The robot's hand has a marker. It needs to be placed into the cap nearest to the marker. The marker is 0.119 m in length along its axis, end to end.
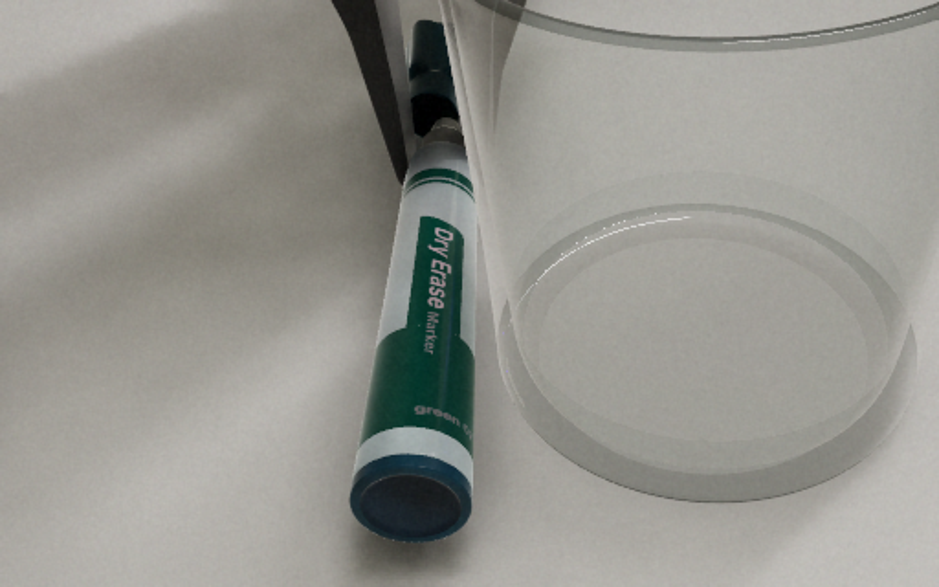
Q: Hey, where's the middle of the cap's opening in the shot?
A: (430, 116)

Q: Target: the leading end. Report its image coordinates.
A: (448, 115)

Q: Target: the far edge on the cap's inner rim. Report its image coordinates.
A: (429, 137)

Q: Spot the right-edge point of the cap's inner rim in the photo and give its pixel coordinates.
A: (455, 119)

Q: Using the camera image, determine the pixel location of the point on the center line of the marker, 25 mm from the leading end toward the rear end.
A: (443, 170)

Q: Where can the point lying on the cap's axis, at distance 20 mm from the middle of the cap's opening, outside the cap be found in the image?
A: (426, 163)

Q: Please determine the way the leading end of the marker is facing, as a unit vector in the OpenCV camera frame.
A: [0.03, -0.65, 0.76]

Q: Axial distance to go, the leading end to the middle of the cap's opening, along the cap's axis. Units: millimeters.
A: 2.1 mm

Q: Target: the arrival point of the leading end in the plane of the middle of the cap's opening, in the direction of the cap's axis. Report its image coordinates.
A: (448, 110)

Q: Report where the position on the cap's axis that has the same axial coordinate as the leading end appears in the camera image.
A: (430, 121)

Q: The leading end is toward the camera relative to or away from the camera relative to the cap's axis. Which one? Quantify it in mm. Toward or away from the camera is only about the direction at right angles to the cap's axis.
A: toward, 2.3 mm

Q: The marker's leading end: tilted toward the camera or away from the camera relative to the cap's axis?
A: away

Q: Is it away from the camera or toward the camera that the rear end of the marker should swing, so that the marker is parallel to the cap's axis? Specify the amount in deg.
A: away, 3 deg
